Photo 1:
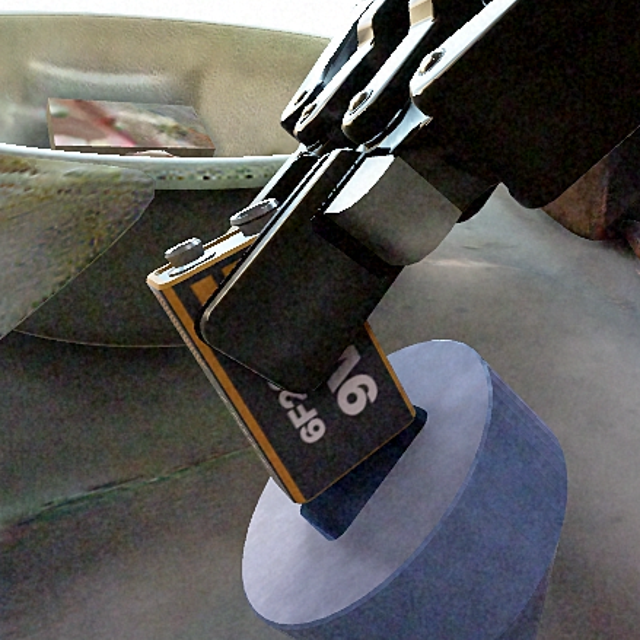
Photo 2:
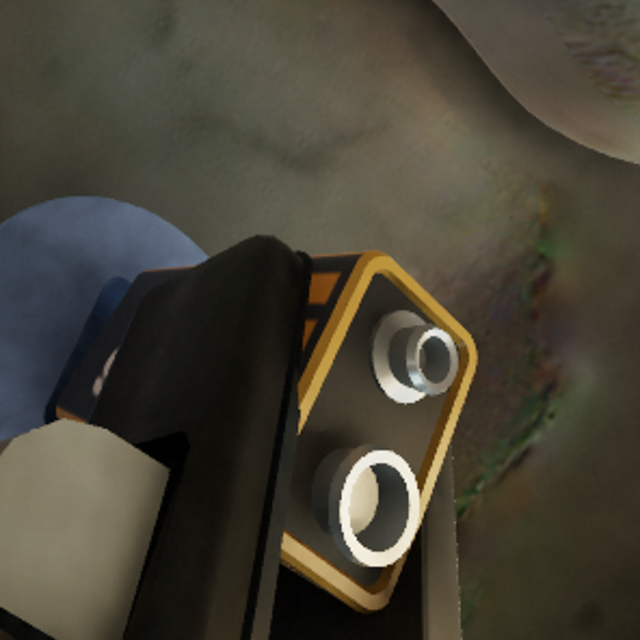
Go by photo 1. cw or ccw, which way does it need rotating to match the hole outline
ccw
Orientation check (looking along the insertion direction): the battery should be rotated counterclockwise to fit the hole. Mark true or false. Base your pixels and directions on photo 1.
True
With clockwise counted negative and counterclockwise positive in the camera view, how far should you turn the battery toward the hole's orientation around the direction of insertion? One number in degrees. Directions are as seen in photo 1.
+2°
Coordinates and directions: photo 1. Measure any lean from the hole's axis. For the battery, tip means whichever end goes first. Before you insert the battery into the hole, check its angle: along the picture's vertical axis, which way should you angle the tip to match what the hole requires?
Up
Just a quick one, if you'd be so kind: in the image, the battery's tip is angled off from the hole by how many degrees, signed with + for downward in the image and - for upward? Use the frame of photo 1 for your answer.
+17°
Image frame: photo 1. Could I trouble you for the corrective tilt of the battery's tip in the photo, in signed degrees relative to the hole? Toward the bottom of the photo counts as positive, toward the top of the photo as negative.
-17°
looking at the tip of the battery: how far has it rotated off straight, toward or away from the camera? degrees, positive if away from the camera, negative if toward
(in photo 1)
-2°
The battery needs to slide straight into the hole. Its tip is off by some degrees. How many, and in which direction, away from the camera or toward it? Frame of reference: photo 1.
2 degrees, toward the camera.
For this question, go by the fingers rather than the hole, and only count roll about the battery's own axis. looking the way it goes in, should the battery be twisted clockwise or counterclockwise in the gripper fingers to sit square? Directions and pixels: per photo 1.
clockwise
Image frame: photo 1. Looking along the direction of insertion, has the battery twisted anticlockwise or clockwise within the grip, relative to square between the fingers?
anticlockwise
